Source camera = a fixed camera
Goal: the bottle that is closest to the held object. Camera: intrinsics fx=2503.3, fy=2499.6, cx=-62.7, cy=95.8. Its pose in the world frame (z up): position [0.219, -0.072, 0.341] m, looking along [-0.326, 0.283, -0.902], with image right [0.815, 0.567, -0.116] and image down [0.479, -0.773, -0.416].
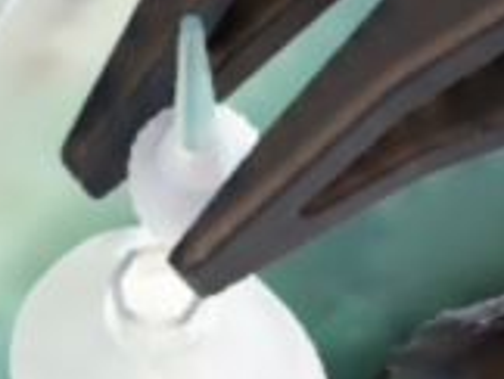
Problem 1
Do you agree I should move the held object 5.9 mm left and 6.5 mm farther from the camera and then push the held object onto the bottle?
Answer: Not yet. That move goes the wrong way. Move the held object 5.9 mm left and 6.5 mm closer to the camera. Then push it straight on.
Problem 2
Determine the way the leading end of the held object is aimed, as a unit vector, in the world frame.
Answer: [-0.01, 0.00, -1.00]
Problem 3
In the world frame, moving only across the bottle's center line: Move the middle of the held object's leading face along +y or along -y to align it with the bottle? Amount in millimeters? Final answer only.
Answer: -y, 8.7 mm
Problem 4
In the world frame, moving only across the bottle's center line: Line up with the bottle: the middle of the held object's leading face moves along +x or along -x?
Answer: -x
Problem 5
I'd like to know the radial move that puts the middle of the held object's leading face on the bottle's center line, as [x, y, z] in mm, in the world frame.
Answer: [-0.8, -8.7, 0.0]
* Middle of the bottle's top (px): (158, 286)
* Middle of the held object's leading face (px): (198, 193)
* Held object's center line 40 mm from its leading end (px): (192, 52)
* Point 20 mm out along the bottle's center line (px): (152, 228)
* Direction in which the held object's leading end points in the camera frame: [0.11, 0.41, 0.90]
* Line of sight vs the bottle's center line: 20°
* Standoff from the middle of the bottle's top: 14.1 mm
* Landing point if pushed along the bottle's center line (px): (201, 235)
